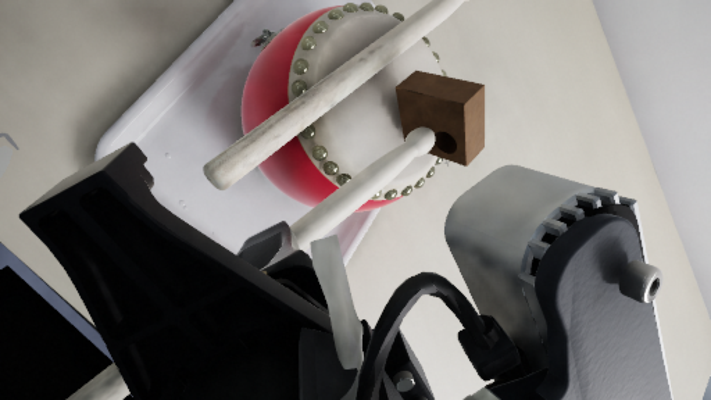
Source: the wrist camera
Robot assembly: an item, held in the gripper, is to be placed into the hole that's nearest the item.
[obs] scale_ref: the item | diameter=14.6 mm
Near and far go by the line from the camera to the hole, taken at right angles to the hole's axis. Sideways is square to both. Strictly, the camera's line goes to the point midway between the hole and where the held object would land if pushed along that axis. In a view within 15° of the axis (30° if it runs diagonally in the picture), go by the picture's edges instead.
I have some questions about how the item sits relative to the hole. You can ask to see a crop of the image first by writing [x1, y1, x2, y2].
[360, 70, 500, 210]
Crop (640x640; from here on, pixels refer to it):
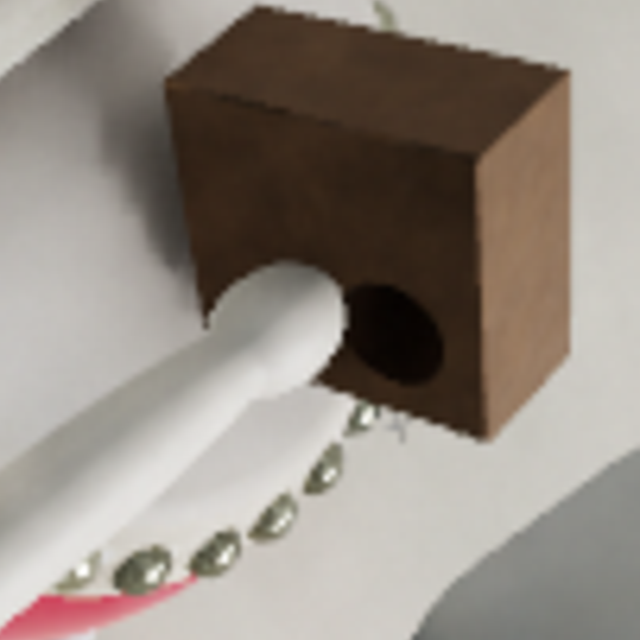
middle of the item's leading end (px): (328, 287)
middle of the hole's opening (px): (390, 334)
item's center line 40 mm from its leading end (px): (96, 470)
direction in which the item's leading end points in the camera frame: [0.74, -0.59, 0.33]
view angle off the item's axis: 57°
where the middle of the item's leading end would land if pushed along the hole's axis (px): (339, 276)
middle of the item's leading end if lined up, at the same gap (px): (379, 345)
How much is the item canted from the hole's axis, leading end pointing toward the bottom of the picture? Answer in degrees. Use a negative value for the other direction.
5
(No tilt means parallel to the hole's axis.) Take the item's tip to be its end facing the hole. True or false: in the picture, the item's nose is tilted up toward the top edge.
False
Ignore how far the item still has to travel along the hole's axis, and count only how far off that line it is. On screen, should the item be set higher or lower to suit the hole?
lower
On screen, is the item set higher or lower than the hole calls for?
higher
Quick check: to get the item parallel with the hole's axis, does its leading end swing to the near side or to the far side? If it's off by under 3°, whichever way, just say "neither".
far side
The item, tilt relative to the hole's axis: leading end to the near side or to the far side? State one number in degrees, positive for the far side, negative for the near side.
-6
